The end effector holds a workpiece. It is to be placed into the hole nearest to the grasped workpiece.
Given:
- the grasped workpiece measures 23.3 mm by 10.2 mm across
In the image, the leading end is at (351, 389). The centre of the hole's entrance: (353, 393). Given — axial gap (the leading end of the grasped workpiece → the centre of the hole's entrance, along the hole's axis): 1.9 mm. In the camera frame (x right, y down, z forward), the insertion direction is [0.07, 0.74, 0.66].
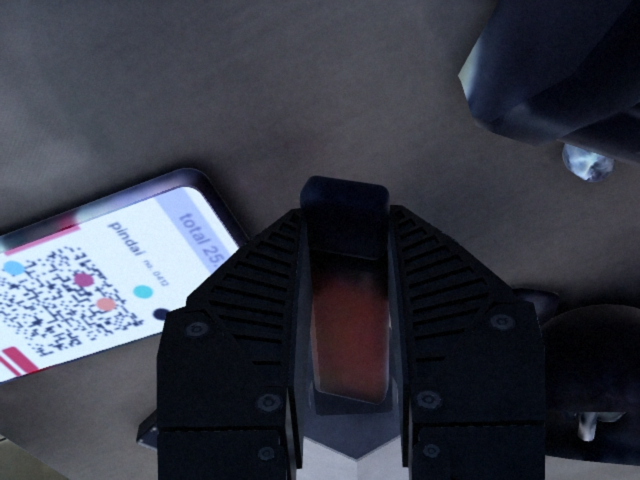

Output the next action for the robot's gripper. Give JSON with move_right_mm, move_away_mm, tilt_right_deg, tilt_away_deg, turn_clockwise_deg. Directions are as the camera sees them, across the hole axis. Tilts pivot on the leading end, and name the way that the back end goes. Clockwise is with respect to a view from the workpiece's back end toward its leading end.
{"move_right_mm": 0.4, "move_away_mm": -0.2, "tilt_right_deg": -1, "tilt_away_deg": -1, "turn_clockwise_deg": -18}
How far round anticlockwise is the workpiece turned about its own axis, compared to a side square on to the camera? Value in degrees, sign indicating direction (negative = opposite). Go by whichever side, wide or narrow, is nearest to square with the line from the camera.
-17.5
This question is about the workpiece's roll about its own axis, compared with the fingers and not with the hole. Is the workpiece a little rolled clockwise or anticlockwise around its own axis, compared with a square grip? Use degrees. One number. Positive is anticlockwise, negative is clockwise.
-16.6
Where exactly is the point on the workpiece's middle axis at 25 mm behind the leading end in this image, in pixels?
(349, 337)
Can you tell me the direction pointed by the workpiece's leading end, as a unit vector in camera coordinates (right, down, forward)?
[0.05, 0.75, 0.66]
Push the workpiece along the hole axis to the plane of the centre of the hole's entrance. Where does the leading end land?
(351, 393)
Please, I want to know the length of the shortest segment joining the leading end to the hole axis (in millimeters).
0.5
